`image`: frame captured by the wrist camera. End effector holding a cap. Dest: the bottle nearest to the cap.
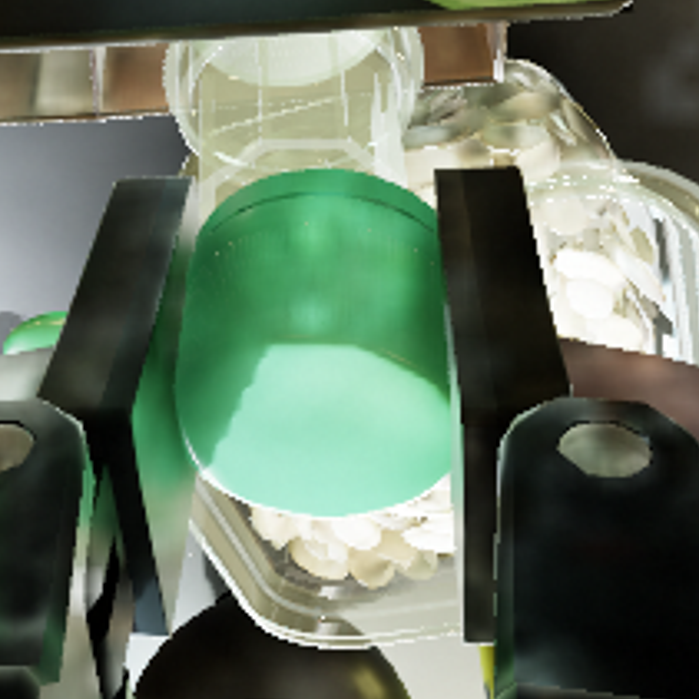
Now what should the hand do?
Tilt the cap's back end 5.1° right and 5.0° farther from the camera, pivoting on its leading end. Shift the cap 1.8 mm left and 2.6 mm closer to the camera. Then slide it straight on.
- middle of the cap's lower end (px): (324, 269)
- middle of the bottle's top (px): (301, 212)
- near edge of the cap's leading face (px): (319, 166)
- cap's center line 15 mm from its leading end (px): (318, 392)
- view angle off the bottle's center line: 46.0°
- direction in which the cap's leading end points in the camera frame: [0.15, -0.68, 0.71]
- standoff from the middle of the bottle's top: 5.0 mm
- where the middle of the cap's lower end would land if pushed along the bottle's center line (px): (321, 230)
